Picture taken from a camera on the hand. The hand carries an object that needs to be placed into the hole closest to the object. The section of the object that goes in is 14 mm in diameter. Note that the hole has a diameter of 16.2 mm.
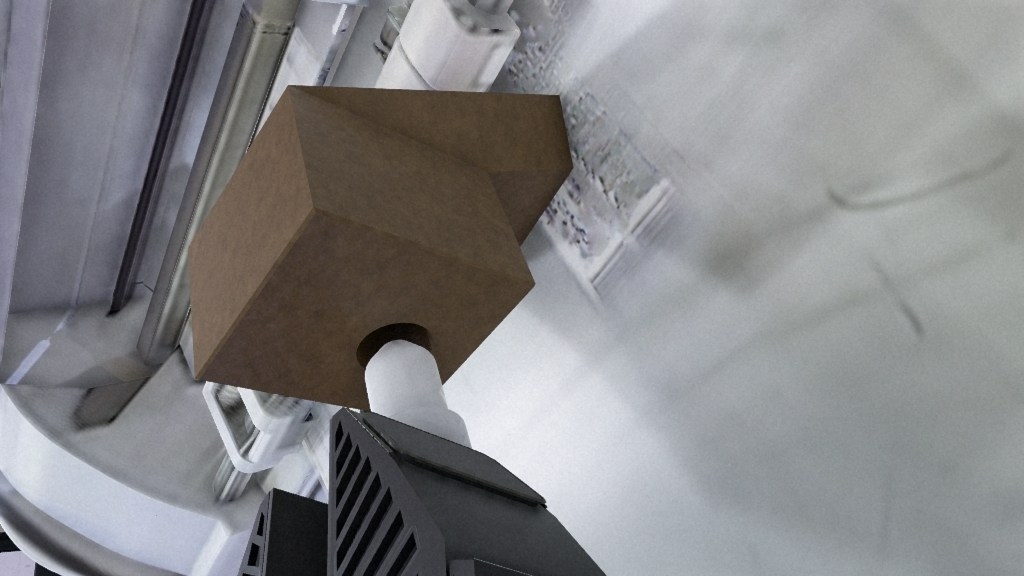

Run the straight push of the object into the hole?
Not yet. Shift the object 6.6 mm to the far side. Then slide it straight in.
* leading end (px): (396, 349)
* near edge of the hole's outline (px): (388, 324)
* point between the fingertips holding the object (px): (374, 484)
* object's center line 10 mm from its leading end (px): (404, 388)
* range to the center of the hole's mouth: 17.5 cm
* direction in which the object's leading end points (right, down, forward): [-0.26, -0.70, 0.66]

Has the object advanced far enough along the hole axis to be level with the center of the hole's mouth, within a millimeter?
no
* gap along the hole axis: 5.5 mm
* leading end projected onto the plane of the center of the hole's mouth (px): (390, 329)
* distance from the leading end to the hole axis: 6.6 mm
